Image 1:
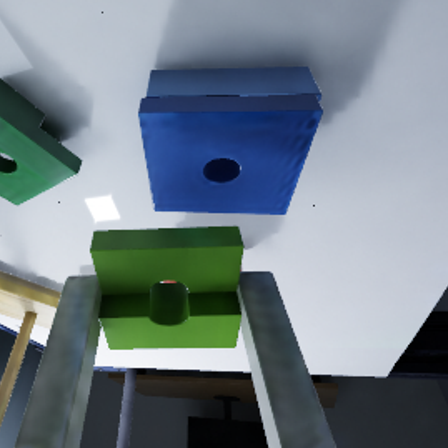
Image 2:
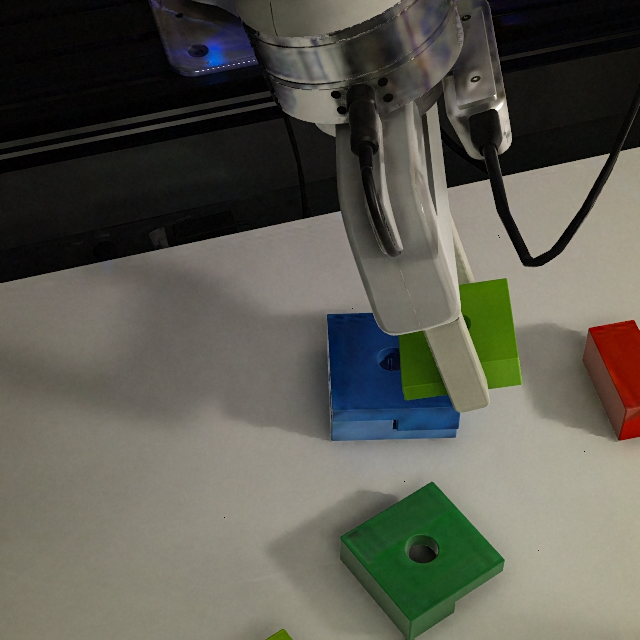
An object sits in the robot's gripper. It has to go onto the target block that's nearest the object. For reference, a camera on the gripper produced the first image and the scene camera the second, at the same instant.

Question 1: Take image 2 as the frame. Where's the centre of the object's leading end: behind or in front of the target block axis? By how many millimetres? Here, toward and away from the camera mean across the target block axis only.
19.6 mm in front
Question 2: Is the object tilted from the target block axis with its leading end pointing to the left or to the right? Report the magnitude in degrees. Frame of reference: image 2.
11° right
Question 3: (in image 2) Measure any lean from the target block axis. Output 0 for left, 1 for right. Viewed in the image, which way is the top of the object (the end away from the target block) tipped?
0
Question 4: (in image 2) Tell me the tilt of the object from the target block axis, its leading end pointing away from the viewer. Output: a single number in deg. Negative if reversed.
-4
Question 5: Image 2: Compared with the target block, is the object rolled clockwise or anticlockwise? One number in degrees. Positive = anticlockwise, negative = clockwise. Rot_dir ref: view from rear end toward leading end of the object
-1
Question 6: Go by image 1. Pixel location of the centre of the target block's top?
(221, 171)
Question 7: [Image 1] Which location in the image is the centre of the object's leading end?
(168, 272)
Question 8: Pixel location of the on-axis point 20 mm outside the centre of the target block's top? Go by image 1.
(224, 208)
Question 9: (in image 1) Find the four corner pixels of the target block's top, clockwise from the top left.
(136, 112), (325, 109), (286, 215), (153, 212)
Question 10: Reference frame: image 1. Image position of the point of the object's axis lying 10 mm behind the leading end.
(168, 292)
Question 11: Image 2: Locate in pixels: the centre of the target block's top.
(392, 358)
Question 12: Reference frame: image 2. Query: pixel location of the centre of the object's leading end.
(458, 351)
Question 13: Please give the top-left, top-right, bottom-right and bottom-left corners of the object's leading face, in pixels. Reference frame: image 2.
(399, 320), (510, 304), (522, 385), (404, 401)
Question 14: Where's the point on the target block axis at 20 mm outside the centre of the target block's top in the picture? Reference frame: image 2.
(393, 335)
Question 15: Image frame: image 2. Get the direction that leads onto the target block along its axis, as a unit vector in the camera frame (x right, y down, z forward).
[0.00, 0.66, 0.76]
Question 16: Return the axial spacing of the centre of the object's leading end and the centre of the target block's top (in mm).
33.9
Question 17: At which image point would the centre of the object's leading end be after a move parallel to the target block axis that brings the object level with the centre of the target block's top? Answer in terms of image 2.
(454, 391)
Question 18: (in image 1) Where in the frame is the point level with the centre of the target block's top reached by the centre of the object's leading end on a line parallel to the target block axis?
(171, 209)
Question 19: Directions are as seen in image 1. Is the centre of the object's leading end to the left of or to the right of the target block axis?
Left
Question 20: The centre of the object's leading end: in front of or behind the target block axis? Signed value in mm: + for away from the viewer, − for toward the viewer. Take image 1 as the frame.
32.0
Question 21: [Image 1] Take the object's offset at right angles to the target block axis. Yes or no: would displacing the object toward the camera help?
Yes
